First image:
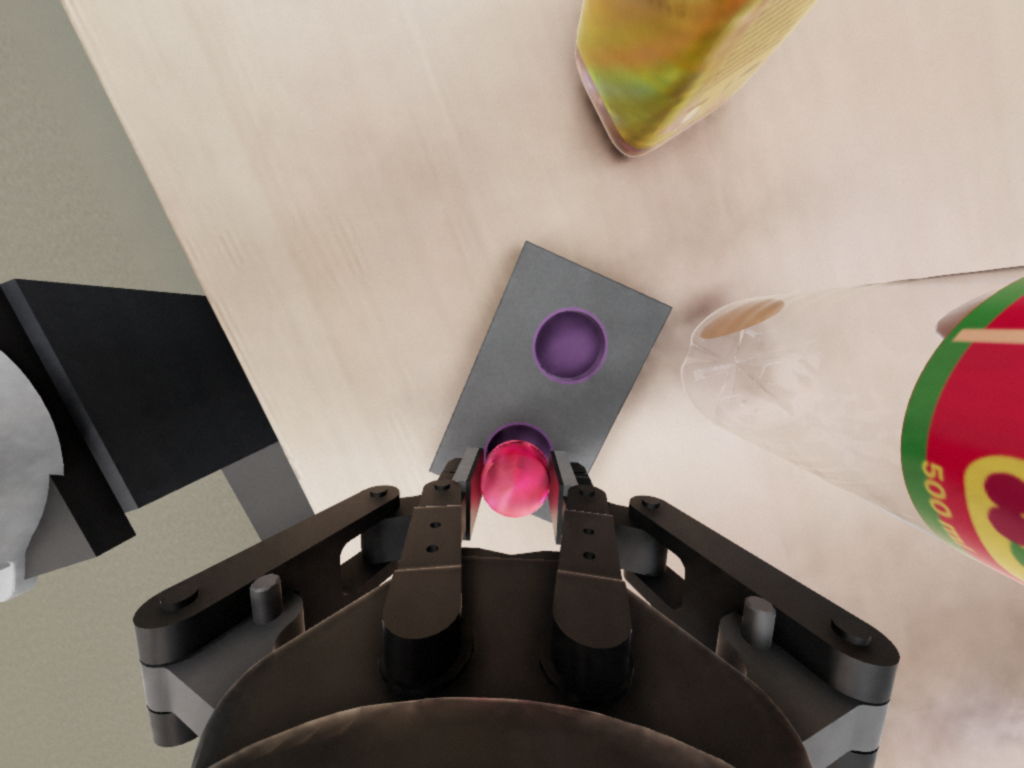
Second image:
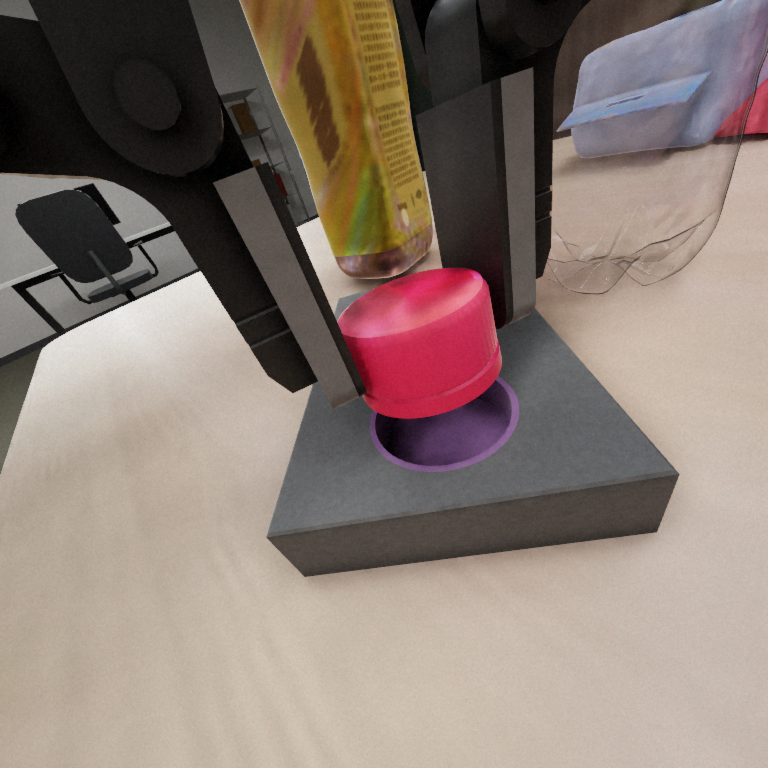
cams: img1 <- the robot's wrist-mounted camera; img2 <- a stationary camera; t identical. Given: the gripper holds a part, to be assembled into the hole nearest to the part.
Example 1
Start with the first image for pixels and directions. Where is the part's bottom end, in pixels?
(516,471)
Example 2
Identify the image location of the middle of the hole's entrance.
(518,456)
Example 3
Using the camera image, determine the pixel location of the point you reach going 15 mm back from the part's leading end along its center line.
(515,484)
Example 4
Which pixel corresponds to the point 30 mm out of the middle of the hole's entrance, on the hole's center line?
(518,483)
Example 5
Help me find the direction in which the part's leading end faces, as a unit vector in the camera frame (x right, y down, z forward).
[0.04, -0.11, 0.99]
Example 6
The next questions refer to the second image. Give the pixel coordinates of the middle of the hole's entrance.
(439,409)
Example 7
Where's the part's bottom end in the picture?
(428,370)
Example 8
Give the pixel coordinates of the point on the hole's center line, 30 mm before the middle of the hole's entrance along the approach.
(410,295)
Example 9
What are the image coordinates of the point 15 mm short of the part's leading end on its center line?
(409,305)
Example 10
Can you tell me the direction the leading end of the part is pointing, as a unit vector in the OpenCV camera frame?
[0.31, 0.79, 0.53]
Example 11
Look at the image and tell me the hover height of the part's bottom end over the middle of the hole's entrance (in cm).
1.37 cm
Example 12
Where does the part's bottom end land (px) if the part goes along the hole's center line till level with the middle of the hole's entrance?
(439,415)
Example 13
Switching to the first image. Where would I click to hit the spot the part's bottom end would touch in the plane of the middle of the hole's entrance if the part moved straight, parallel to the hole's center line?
(516,460)
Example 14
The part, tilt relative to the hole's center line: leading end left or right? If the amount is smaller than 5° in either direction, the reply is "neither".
neither
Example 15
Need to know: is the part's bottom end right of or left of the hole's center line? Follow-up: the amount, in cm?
Left, 0.10 cm
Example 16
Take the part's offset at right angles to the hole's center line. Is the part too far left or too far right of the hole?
left
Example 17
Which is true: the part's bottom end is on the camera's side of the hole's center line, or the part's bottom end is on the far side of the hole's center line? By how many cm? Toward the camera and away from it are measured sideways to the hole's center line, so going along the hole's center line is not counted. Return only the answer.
Far side, 0.20 cm
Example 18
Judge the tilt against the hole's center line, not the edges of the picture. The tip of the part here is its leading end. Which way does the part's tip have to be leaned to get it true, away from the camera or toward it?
Toward
